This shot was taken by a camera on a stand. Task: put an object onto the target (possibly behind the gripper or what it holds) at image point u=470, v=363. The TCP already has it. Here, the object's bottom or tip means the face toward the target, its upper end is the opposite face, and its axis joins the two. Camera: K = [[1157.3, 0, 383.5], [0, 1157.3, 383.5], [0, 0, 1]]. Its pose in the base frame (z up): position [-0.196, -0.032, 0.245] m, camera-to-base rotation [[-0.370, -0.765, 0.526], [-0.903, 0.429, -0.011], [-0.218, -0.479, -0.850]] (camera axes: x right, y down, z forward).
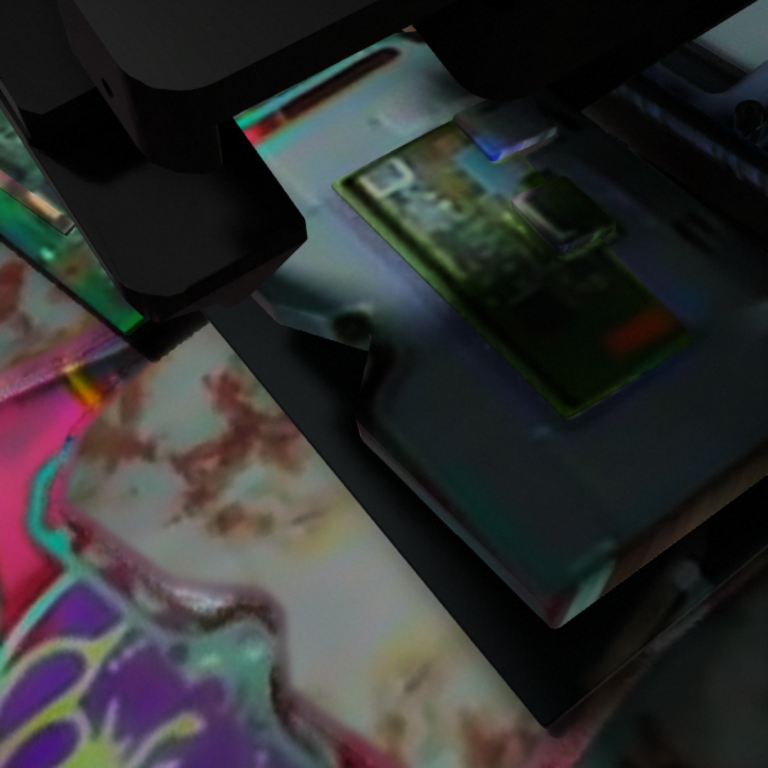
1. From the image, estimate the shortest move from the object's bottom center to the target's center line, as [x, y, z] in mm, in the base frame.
[2.8, 5.3, 0.0]

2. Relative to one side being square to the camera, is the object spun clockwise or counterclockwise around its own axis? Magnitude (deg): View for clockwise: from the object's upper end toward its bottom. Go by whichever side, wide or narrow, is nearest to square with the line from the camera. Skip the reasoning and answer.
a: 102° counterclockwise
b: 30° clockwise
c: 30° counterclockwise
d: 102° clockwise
c

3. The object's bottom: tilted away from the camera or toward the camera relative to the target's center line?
Toward

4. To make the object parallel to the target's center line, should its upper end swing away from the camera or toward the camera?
Toward

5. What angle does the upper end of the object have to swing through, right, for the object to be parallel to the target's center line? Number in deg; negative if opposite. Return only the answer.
-4

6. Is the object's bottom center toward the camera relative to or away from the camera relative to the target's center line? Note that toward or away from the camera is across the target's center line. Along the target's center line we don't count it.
Toward

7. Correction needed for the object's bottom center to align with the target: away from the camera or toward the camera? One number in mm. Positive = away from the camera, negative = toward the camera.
+1.7

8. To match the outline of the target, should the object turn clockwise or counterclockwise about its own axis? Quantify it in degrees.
Counterclockwise, 1°

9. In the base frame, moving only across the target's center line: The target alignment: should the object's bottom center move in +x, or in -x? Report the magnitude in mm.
+x, 2.8 mm

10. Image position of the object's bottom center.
[476, 272]

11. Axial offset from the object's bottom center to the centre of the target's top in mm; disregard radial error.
30.7 mm

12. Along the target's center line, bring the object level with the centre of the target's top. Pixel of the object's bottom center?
[500, 362]

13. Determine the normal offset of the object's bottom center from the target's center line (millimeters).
5.9 mm
